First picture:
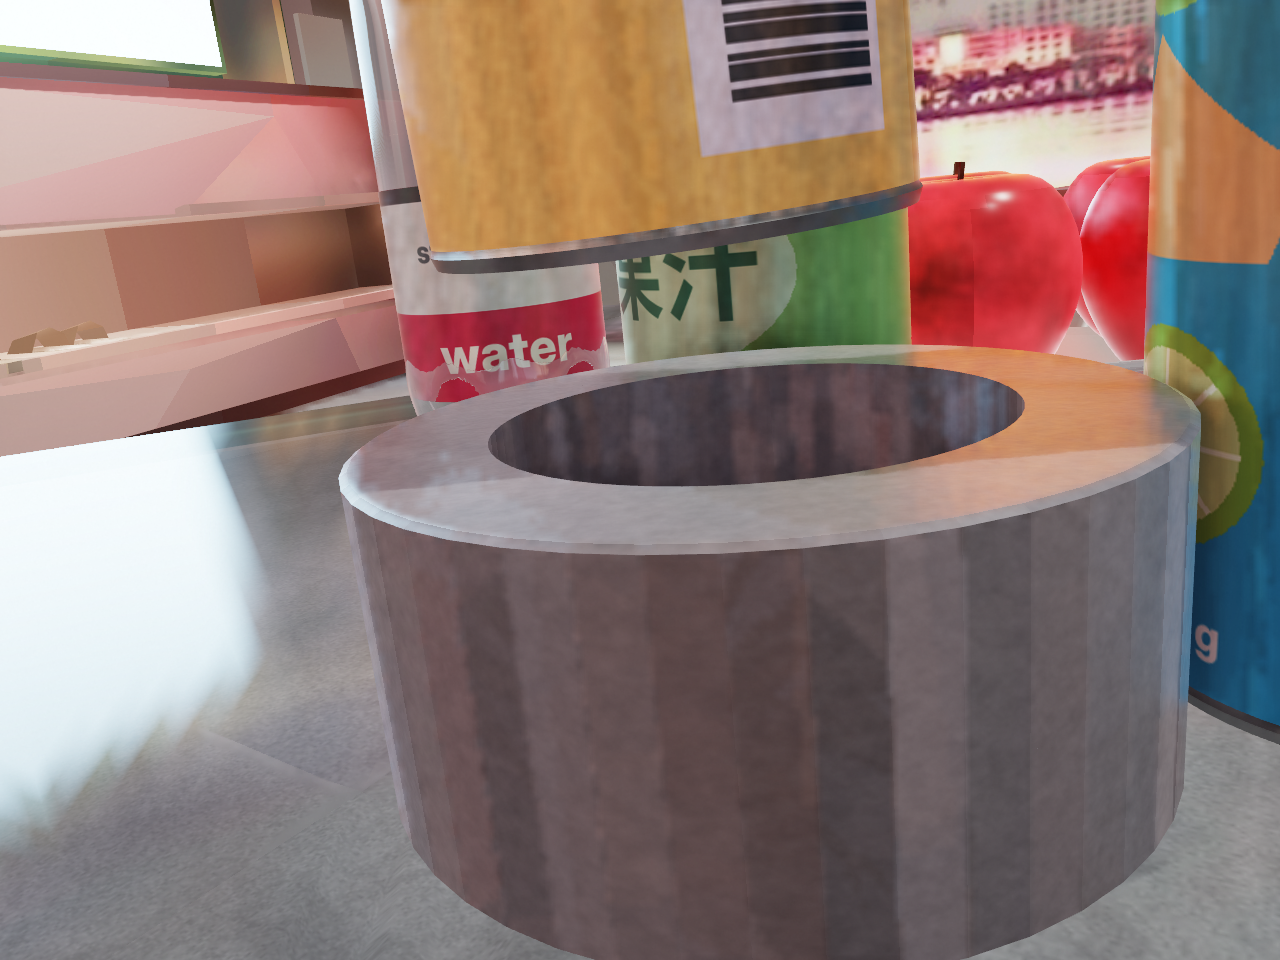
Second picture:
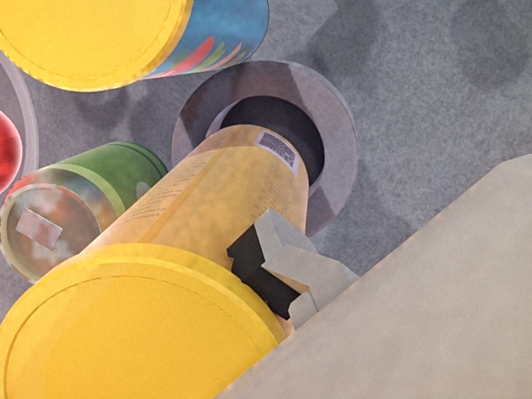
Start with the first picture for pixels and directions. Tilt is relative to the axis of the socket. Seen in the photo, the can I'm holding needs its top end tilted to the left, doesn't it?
No

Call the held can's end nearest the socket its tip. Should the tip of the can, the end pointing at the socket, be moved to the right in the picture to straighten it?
No

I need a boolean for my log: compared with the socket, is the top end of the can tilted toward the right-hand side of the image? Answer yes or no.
no

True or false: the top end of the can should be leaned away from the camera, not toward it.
True

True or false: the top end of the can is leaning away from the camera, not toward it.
False

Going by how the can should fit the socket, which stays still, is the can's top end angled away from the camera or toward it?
The top end is angled 2 degrees toward the camera.

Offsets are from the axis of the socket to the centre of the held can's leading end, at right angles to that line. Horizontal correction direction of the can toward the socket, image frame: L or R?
R

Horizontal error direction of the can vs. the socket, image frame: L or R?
L

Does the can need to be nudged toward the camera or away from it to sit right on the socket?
Toward it

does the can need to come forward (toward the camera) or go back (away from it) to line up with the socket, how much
forward, 9.1 mm
